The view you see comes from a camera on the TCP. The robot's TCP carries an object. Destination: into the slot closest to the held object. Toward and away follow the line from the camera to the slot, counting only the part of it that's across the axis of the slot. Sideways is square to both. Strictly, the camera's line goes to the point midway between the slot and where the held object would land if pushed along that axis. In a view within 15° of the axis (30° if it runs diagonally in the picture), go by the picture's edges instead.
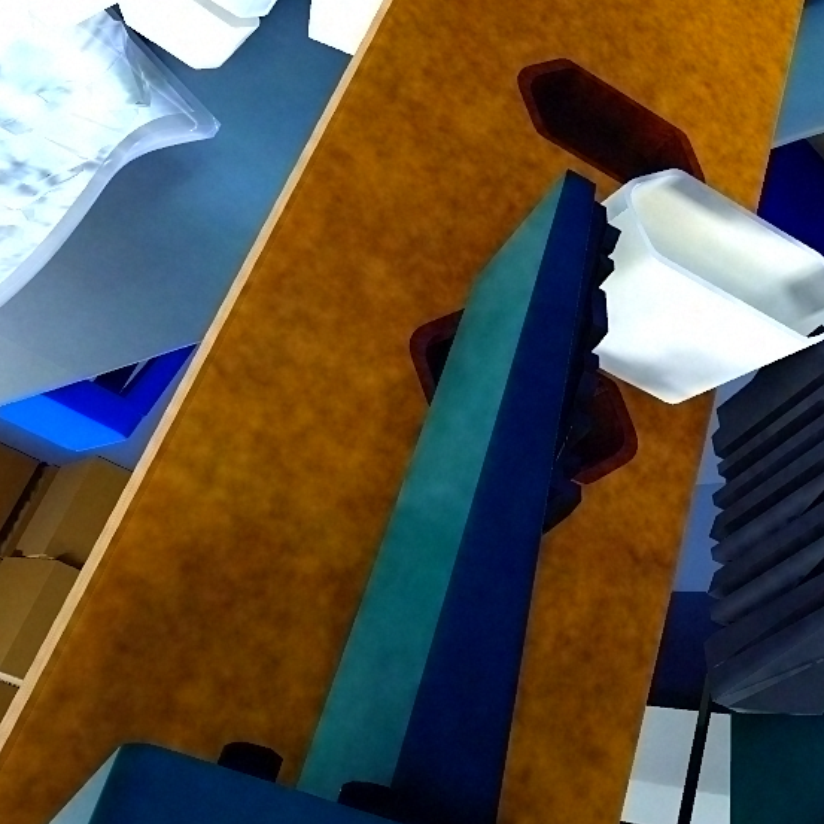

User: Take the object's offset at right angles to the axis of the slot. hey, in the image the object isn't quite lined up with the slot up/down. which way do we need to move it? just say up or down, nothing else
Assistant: down
